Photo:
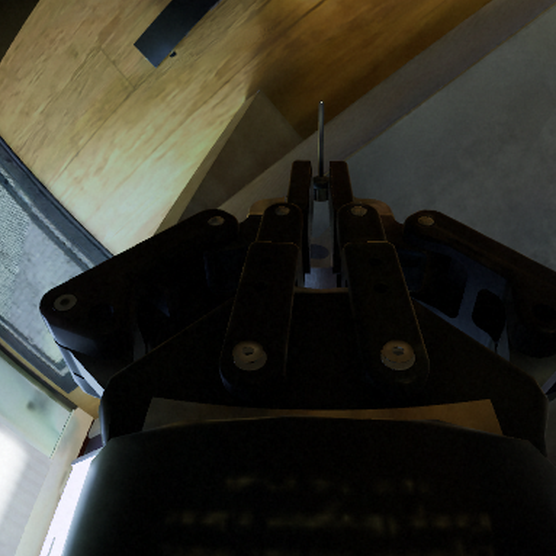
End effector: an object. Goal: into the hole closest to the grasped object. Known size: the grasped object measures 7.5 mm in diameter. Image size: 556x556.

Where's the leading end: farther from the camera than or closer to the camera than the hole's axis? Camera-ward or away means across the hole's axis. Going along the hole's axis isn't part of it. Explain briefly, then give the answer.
Leading end at (320, 198), hole at (315, 251)
Gap along the axis ≈ 22.5 mm
Pushed straight in, it lands at (314, 247)
Its miss has a component of 4.0 px farther from the camera
Scale that way ≈ 1.29 px/mm
Offset = 4.0 / 1.29 = 3.1 mm
Final answer: farther
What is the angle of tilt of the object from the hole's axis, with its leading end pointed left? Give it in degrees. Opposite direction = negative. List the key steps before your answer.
Leading end at (320, 198)
30 mm back along its center line: (321, 123)
If it were straight, that would be at (330, 123)
The difference has a component of 9.4 px left
At about 2.76 px/mm, that's 9.4 / 2.76 = 3.4 mm
Its tail end leans asin(3.4 / 30) = 7° that way, so its leading end points right
Final answer: -7
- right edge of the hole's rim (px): (329, 253)
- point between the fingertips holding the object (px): (320, 183)
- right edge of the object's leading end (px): (330, 198)
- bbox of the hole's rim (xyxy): [301, 244, 329, 259]
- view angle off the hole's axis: 58 degrees
